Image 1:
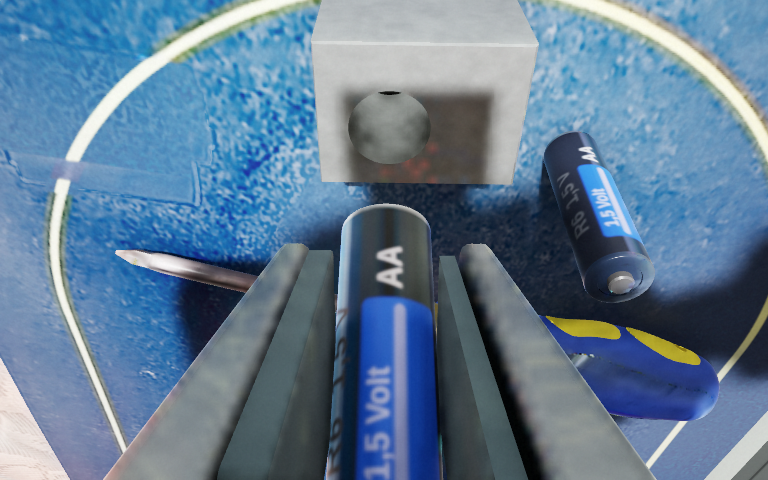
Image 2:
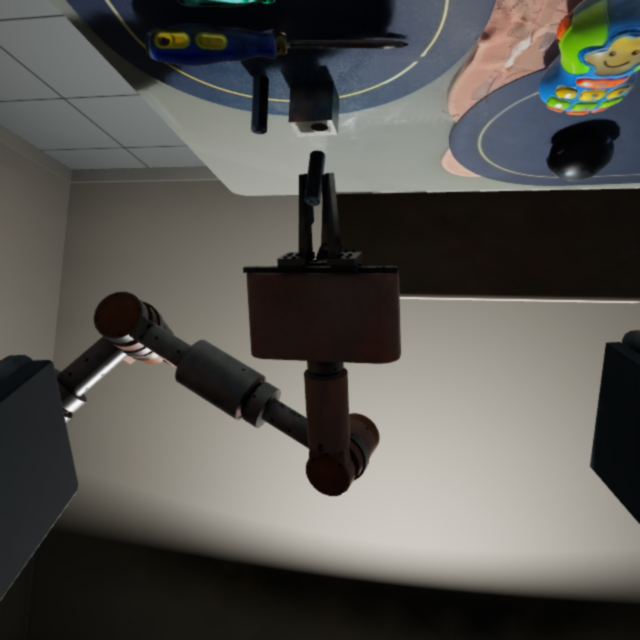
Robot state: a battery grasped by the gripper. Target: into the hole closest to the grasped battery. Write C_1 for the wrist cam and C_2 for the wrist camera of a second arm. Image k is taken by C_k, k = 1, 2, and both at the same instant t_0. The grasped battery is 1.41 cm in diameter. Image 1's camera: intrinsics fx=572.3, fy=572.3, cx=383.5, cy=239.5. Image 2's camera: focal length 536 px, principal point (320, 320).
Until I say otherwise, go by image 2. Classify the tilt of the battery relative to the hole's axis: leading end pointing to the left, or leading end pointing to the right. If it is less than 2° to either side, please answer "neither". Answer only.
right

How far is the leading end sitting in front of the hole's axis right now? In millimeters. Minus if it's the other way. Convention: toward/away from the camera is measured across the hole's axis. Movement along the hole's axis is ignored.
2.5

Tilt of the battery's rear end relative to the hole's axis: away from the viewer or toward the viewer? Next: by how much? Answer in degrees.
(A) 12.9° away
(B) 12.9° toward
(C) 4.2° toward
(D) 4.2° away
B

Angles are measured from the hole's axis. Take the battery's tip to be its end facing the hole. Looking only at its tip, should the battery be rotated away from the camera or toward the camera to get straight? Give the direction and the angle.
Toward the camera, 12.9°

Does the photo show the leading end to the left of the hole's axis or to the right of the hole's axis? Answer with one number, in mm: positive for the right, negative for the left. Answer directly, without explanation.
-0.2

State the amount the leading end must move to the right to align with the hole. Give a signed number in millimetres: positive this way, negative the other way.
0.2
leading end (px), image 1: (386, 228)
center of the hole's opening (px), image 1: (389, 129)
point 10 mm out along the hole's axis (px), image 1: (389, 157)
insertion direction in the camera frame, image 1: [0.01, -0.65, 0.76]
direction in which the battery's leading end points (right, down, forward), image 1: [0.01, -0.81, 0.59]
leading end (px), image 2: (317, 154)
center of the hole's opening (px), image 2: (319, 127)
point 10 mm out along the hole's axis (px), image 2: (318, 137)
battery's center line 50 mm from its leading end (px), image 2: (312, 203)
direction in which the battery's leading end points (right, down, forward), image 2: [0.10, -0.94, 0.33]
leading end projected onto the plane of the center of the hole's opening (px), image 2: (319, 126)
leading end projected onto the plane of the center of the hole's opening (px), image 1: (387, 140)
